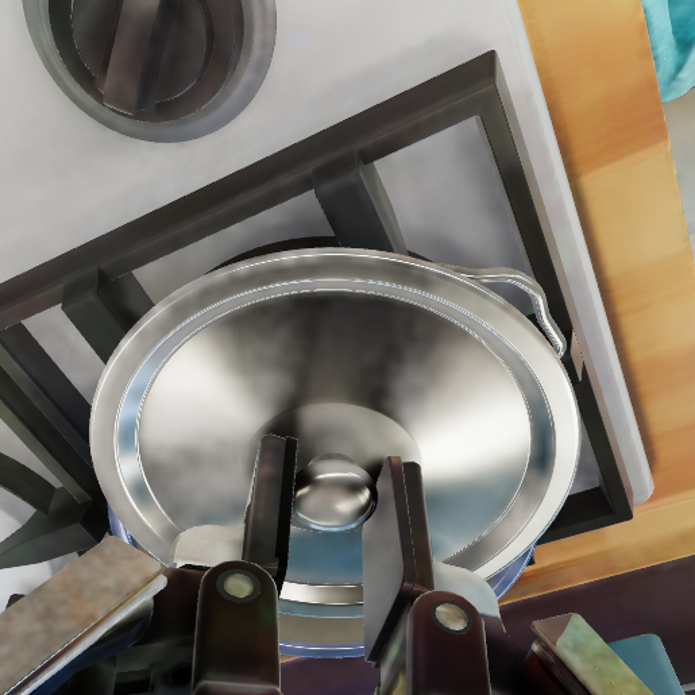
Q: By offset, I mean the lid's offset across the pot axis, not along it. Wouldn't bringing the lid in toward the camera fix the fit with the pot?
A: No

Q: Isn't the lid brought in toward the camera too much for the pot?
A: Yes

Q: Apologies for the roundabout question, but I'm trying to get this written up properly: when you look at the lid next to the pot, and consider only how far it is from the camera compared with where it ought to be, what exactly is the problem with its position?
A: It's too close to the camera

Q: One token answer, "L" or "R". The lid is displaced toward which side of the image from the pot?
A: R

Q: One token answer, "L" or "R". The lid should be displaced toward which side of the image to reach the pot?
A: L

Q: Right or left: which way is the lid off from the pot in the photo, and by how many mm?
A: Right, 1.7 mm
